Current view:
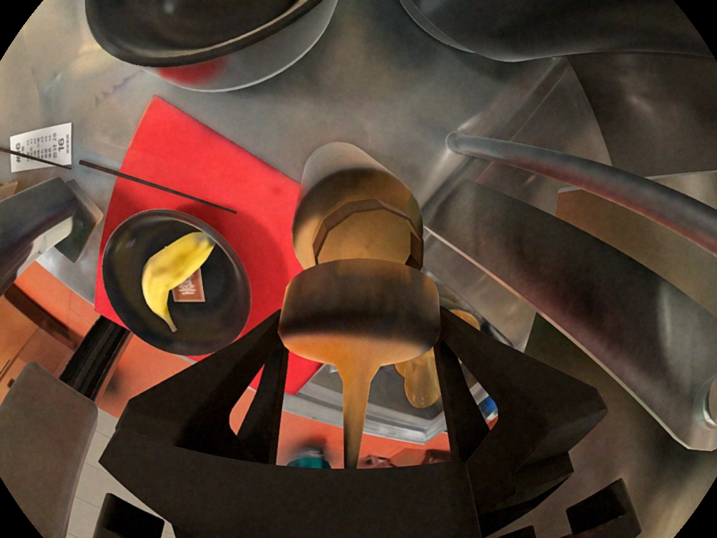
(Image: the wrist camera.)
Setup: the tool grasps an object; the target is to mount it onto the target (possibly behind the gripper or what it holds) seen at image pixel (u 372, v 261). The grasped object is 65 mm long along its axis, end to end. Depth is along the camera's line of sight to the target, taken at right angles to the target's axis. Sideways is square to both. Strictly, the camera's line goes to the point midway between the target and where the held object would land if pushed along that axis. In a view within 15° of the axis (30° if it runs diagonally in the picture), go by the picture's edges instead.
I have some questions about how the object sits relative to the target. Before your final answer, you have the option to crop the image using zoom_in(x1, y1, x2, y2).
zoom_in(100, 118, 520, 538)
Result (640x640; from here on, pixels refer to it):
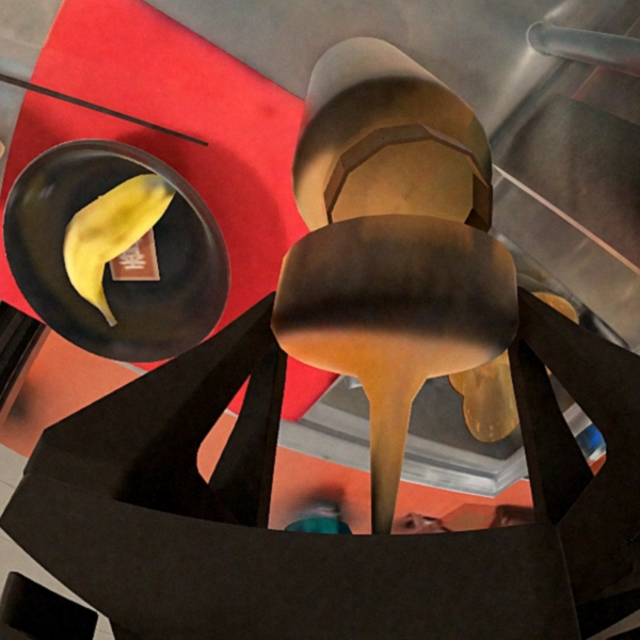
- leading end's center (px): (398, 283)
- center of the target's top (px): (414, 219)
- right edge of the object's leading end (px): (517, 266)
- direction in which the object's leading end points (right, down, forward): [0.00, -0.83, 0.56]
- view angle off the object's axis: 63 deg
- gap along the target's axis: 27.6 mm
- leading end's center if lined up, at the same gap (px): (440, 265)
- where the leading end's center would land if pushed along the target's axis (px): (379, 233)
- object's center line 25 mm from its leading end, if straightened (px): (423, 347)

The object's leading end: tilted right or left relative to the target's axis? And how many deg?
20 deg right

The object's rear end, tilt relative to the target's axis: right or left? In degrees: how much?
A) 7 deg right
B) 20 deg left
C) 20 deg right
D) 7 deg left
B

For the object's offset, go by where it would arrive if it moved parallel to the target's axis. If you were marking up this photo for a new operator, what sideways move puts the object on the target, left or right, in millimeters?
Right, 11.9 mm

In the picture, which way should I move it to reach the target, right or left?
right

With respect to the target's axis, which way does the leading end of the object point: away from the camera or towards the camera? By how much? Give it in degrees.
22 deg towards

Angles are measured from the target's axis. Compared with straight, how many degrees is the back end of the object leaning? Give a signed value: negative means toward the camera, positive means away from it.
+22°
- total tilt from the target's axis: 30 deg
